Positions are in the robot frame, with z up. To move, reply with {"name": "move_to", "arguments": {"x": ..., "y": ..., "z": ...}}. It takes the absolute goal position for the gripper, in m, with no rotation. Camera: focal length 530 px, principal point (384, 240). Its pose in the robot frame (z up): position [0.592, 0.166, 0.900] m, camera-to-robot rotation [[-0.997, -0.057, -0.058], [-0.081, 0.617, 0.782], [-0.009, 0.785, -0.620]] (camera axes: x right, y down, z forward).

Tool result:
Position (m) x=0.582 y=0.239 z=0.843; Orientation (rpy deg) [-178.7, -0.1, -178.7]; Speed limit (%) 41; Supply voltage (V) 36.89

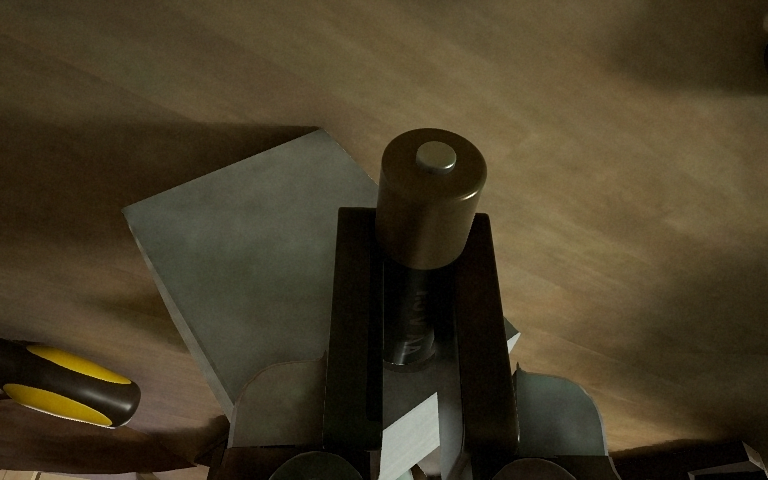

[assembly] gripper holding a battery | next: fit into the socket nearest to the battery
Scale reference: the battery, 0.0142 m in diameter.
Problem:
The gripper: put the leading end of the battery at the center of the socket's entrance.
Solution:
{"name": "move_to", "arguments": {"x": 0.581, "y": 0.240, "z": 0.841}}

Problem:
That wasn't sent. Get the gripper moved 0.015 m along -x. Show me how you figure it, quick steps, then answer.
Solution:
Now at x=0.582 y=0.239 z=0.843
Move by x=-0.015 y=0.000 z=0.000
x: 0.582 - 0.015 = 0.567
y: 0.239 + 0.000 = 0.239
z: 0.843 + 0.000 = 0.843
Final answer: {"name": "move_to", "arguments": {"x": 0.567, "y": 0.239, "z": 0.843}}
